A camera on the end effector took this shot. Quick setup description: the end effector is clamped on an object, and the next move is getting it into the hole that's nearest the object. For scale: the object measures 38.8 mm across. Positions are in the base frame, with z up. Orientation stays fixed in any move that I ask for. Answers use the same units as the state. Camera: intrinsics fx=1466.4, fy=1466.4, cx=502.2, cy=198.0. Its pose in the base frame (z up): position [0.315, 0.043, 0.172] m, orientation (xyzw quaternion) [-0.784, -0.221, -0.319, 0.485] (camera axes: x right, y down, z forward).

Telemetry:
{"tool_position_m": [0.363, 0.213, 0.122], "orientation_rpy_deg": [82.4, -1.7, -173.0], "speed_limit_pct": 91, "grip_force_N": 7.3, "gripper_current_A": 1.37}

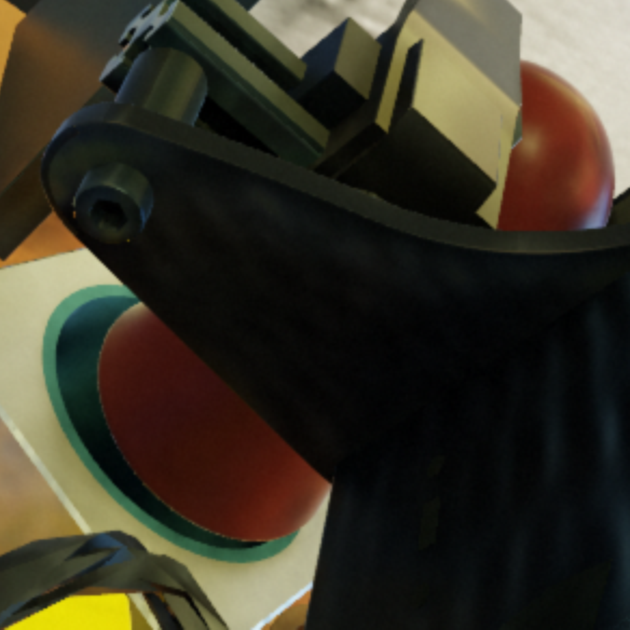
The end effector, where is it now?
[0.363, 0.213, 0.122]
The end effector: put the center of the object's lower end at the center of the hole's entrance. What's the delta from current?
[-0.002, 0.003, -0.005]
